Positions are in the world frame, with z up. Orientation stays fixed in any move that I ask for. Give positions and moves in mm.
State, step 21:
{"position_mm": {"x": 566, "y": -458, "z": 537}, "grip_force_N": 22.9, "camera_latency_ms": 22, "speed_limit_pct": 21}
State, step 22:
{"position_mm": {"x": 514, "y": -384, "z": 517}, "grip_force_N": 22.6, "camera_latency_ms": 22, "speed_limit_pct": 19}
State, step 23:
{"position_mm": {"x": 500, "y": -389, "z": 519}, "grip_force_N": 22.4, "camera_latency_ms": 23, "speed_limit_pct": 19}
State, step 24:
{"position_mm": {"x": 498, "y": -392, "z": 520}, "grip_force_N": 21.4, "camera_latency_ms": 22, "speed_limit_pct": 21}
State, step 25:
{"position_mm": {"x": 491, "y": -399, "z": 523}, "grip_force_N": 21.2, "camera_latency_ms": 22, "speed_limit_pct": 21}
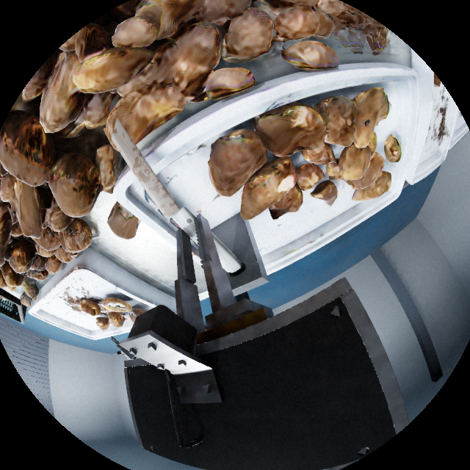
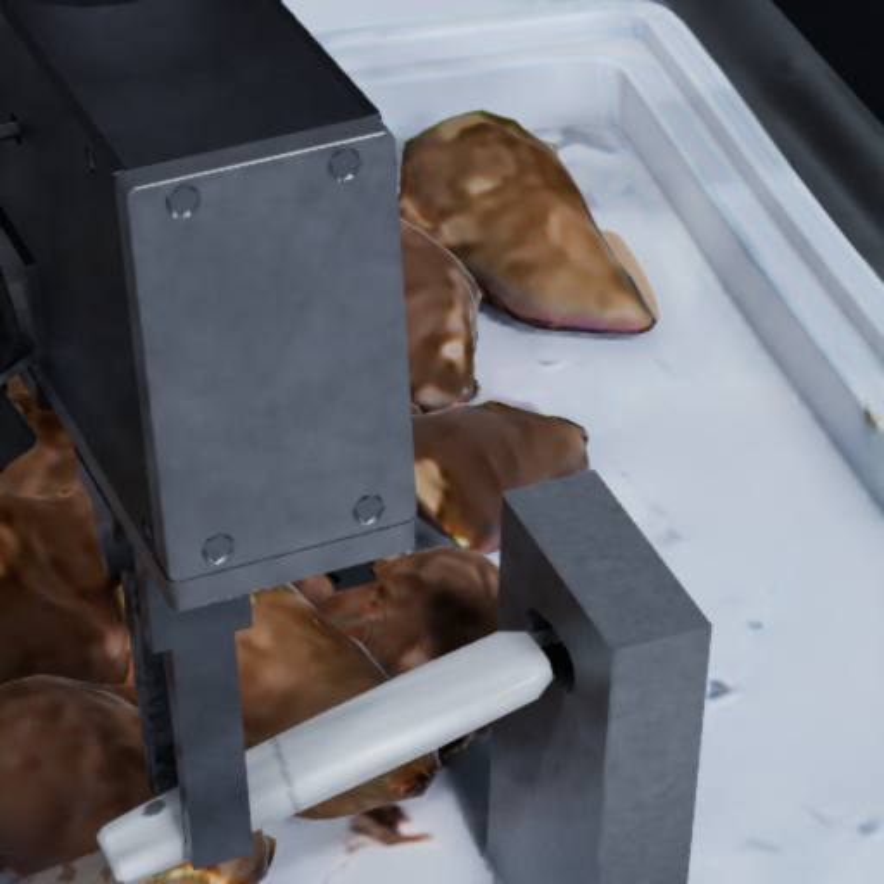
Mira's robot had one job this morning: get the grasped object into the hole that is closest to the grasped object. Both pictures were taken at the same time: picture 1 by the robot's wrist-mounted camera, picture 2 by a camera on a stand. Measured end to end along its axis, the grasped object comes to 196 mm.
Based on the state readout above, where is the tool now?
{"x": 491, "y": -399, "z": 523}
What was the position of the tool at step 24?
{"x": 498, "y": -392, "z": 520}
